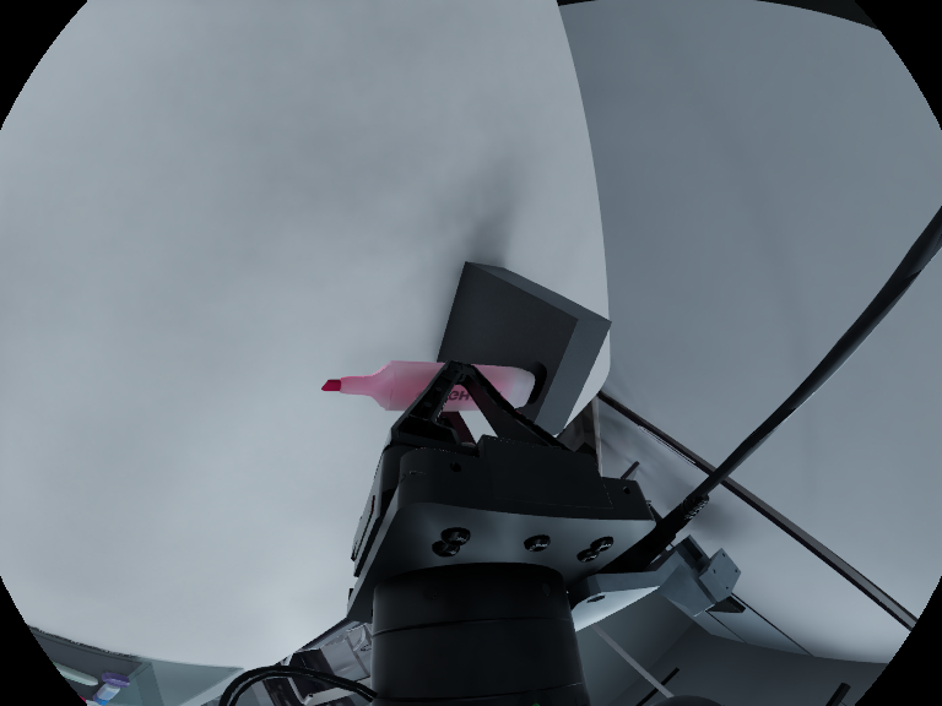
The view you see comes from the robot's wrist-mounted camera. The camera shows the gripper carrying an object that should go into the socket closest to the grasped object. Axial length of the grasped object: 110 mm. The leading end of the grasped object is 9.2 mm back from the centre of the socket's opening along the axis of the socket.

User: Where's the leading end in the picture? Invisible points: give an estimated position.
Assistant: (526, 389)
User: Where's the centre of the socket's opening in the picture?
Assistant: (532, 382)
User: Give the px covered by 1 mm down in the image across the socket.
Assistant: 1.7
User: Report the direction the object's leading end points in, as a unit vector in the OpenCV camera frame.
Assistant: [0.84, 0.07, 0.53]
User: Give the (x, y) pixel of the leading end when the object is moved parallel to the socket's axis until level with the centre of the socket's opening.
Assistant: (536, 387)
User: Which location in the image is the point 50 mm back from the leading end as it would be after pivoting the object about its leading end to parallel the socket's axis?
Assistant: (456, 401)
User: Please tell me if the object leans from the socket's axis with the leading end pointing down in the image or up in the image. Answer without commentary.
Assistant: Down
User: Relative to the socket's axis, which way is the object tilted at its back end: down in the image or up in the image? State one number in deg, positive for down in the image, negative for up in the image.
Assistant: -8
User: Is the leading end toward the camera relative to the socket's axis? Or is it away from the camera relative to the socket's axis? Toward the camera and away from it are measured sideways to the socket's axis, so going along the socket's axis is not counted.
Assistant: Toward
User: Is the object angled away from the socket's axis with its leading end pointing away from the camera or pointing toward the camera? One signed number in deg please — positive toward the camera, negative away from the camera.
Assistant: +8
